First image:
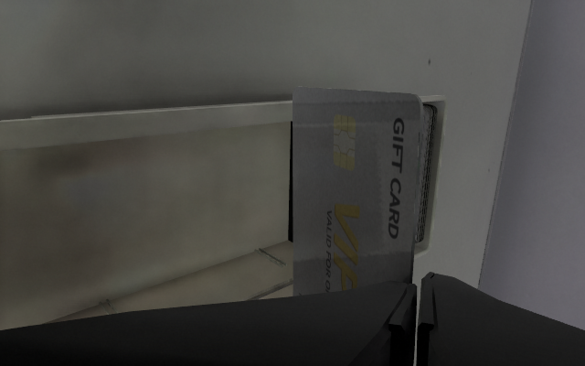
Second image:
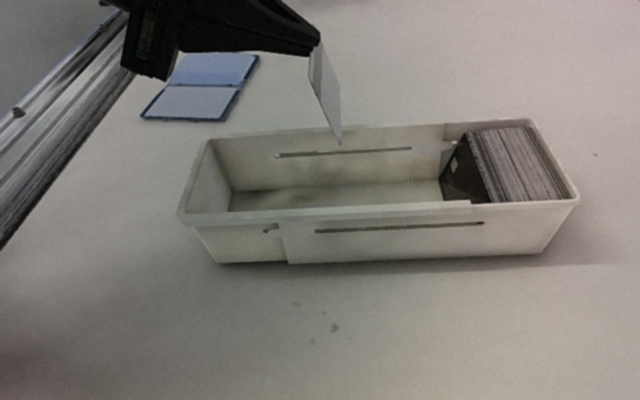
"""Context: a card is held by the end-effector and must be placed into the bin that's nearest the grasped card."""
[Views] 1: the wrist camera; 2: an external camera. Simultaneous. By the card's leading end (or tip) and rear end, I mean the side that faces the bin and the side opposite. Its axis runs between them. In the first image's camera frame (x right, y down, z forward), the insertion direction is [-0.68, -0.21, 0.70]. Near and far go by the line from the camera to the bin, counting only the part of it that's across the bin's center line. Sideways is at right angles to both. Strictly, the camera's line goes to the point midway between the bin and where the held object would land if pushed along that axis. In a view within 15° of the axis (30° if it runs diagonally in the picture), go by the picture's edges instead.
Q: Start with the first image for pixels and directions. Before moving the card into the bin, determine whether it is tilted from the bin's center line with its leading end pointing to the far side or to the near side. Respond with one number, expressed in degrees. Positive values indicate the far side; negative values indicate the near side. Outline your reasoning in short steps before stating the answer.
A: If it were straight, the card would be seen about 48° from end-on
It's seen about 32° from end-on
Its rear end leans 48 - 32 = 16° to the near side, so its leading end points to the far side
Answer: +16

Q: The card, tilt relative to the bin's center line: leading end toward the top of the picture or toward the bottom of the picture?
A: up

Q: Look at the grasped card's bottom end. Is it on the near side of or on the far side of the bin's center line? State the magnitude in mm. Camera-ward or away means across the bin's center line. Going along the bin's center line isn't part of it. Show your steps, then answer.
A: The first image: leading end at (293, 227), bin at (270, 229)
The second image: leading end at (340, 113), bin at (370, 164)
Let g be the gap along the axis, d the offset away from the first image's camera, and s the offset downward in the first image
s ≈ -4.0 mm
In the first image it looks 6.4 mm out along the axis: 0.71 g + 0.71 d + 0.01 s = 6.4
In the second image it looks 36.8 mm out along the axis: 0.76 g - 0.29 d - 0.57 s = 36.8
Solving: g = 35.4 mm, d = -26.3 mm
Answer: 26.3 mm to the near side

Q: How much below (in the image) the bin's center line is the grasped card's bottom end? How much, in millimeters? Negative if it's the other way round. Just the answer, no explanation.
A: -4.0
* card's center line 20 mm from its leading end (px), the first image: (325, 249)
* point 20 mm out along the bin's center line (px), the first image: (304, 244)
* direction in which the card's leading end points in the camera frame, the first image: [-0.43, -0.22, 0.87]
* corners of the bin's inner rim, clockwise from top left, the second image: (210, 138), (531, 117), (580, 198), (183, 218)
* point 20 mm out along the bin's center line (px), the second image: (370, 143)
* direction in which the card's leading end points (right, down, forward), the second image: [0.38, 0.69, 0.62]
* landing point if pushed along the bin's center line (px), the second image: (342, 152)
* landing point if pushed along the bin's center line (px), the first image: (228, 199)
